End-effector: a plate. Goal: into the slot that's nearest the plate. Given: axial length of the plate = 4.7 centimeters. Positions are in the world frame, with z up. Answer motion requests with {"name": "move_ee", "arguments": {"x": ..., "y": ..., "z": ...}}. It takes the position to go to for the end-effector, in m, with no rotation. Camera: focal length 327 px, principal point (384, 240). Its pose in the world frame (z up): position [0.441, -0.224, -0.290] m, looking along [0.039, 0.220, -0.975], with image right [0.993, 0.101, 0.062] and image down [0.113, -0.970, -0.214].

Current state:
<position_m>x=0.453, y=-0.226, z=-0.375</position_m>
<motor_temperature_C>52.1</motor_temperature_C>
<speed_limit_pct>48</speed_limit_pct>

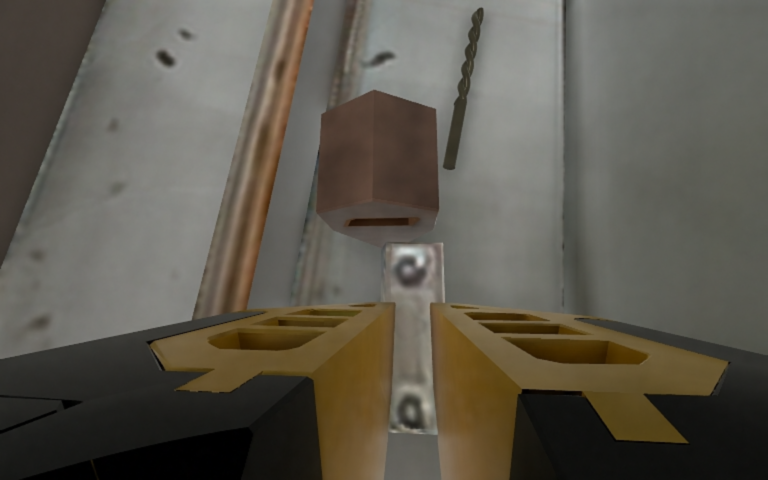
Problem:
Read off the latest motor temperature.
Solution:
52.1 C
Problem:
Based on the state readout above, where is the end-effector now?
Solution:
x=0.453, y=-0.226, z=-0.375
